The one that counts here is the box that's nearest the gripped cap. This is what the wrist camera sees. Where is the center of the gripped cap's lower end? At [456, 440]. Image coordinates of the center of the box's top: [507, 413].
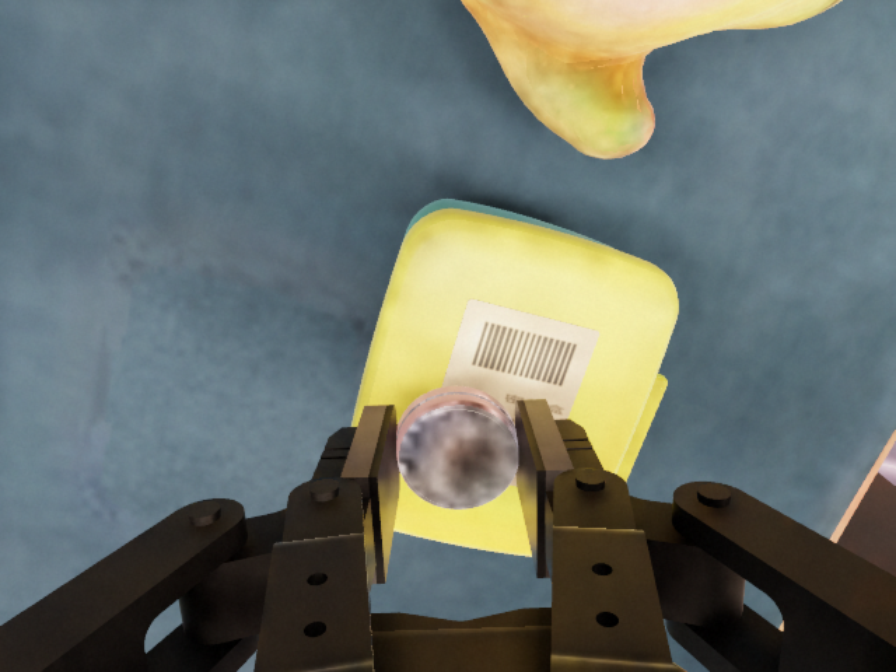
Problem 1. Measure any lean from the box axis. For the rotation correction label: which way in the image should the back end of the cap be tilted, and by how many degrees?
Right, 4°
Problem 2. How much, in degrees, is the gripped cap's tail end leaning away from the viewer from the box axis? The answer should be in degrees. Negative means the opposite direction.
-1
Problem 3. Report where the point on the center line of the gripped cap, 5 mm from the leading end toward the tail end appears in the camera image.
[456, 451]
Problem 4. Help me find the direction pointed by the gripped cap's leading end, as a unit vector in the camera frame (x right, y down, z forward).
[0.00, -0.34, 0.94]
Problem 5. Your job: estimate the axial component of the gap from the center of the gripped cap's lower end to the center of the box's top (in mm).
11.8 mm
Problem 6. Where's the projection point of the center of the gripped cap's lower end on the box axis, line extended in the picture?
[514, 436]
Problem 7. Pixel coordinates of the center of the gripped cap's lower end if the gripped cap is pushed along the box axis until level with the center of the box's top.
[452, 417]
